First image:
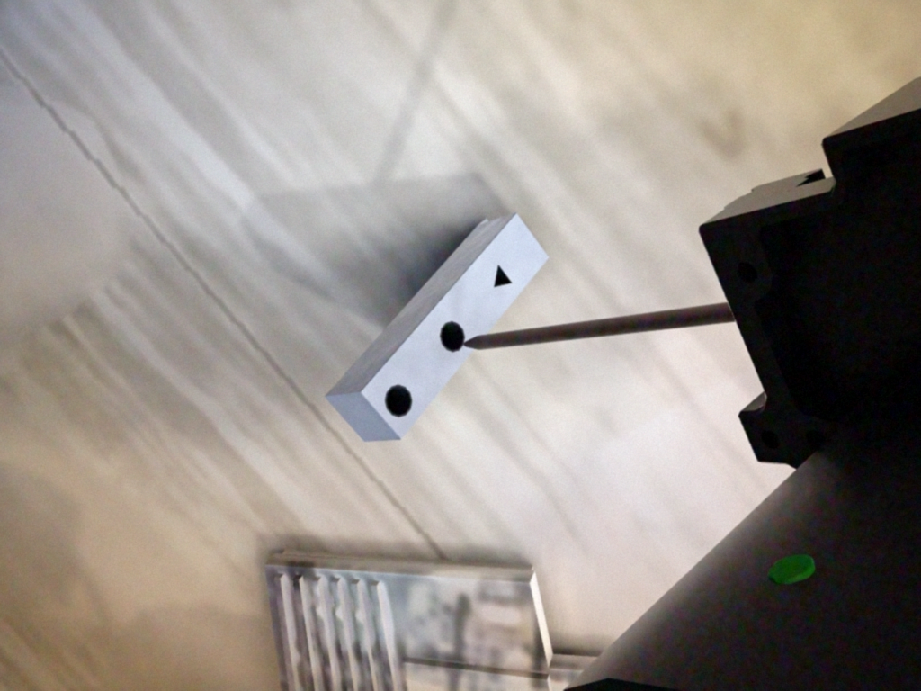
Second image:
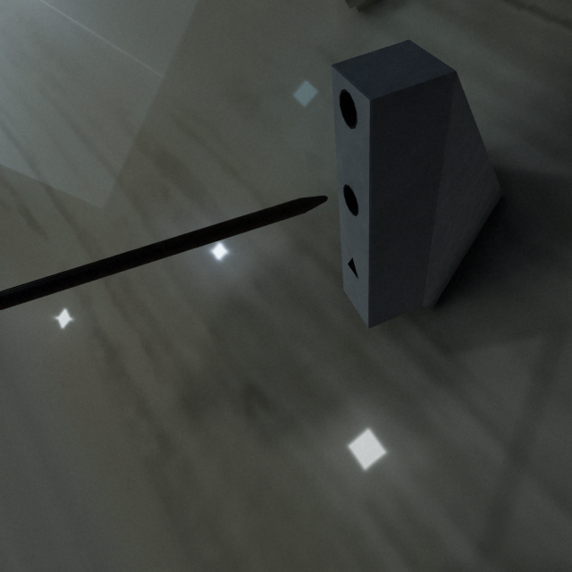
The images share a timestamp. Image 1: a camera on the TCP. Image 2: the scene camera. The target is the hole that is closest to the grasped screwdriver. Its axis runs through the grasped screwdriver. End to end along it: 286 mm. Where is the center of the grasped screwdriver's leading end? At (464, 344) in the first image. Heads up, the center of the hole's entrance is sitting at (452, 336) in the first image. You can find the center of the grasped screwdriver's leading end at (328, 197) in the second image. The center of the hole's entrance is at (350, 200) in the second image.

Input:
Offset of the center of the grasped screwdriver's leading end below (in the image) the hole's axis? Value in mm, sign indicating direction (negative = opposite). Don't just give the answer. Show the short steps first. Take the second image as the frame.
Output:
Leading end at (328, 197), hole at (350, 200)
Gap along the axis ≈ 6.5 mm
Pushed straight in, it lands at (346, 190)
Its miss has a component of 10.7 px toward the top of the picture
Scale that way ≈ 3.19 px/mm
Offset = 10.7 / 3.19 = 3.4 mm
=> -3.4
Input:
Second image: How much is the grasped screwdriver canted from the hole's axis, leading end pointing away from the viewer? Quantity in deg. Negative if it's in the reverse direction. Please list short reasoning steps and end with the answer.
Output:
If it were straight, the grasped screwdriver would be seen about 73° from end-on
It's seen about 70° from end-on
Its rear end leans 73 - 70 = 3° toward the viewer, so its leading end points away from the viewer
=> 3
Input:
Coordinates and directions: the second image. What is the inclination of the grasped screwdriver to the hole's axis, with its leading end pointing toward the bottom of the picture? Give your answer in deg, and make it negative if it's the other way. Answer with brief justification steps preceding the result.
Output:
Leading end at (328, 197)
50 mm back along its center line: (173, 246)
If it were straight, that would be at (176, 253)
The difference has a component of 7.7 px toward the top of the picture
At about 3.43 px/mm, that's 7.7 / 3.43 = 2.2 mm
Its rear end leans asin(2.2 / 50) = 3° that way, so its leading end points toward the bottom of the picture
=> 3
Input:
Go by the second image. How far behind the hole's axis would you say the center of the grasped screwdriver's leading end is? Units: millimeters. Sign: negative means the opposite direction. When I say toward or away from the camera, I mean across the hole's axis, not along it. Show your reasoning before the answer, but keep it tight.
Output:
The second image: leading end at (328, 197), hole at (350, 200)
The first image: leading end at (464, 344), hole at (452, 336)
Let g be the gap along the axis, d the offset away from the second image's camera, and s the offset downward in the second image
s ≈ -3.3 mm
In the second image it looks 6.3 mm out along the axis: 0.94 g + 0.33 d = 6.3
In the first image it looks 3.6 mm out along the axis: 0.59 g + 0.78 d + 0.2 s = 3.6
Solving: g = 6.5 mm, d = 0.5 mm
=> 0.5
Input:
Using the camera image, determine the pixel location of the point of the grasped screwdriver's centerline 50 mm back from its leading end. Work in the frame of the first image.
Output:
(558, 332)
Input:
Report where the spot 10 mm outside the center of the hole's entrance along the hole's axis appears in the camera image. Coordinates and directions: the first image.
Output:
(469, 333)
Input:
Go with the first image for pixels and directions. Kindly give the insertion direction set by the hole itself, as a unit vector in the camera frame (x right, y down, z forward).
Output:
[-0.59, 0.11, 0.80]
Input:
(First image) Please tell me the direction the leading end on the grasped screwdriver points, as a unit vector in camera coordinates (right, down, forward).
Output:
[-0.54, 0.07, 0.84]
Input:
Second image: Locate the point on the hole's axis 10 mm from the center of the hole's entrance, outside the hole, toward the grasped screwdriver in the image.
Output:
(322, 211)
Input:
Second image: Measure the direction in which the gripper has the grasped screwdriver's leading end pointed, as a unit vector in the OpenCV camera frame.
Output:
[0.92, -0.32, 0.22]
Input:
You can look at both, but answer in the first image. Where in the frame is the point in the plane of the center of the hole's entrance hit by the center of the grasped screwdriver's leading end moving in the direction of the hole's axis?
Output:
(453, 346)
